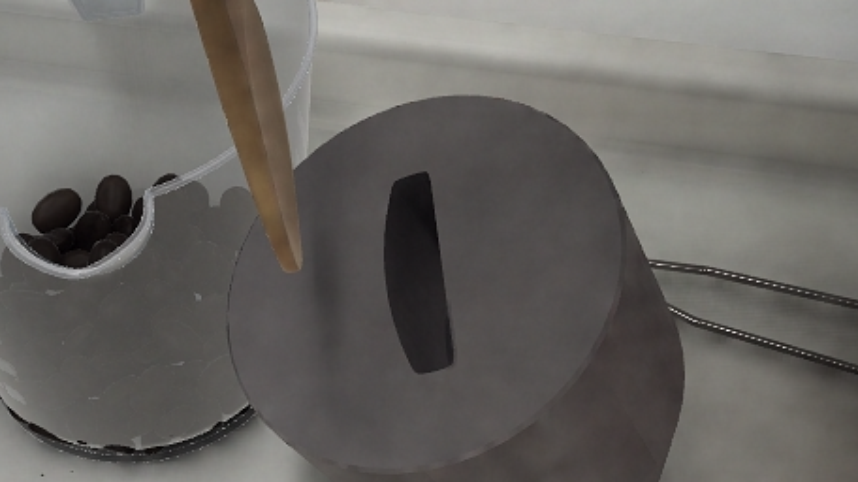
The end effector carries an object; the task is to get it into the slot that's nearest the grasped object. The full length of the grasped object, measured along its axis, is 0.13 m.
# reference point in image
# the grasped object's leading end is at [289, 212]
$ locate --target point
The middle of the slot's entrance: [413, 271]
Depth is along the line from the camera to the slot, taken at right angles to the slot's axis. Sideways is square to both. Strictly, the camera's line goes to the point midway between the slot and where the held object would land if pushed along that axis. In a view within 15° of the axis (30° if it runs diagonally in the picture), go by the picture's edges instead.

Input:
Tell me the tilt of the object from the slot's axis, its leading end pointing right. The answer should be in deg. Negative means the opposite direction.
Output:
-11
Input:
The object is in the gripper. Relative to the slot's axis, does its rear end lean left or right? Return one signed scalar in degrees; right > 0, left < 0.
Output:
+11
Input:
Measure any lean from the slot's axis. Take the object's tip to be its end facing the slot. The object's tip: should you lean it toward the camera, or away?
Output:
toward
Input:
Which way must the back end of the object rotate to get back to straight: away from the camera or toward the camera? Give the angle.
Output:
Away from the camera, 12°
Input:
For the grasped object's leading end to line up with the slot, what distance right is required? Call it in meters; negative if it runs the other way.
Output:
+0.0085
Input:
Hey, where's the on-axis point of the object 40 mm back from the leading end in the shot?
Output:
[229, 40]
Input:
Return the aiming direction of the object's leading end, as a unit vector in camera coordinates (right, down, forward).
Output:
[0.15, 0.38, 0.91]
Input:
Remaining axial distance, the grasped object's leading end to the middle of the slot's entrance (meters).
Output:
0.0275 m
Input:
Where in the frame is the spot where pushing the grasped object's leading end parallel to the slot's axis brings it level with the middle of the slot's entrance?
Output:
[365, 302]
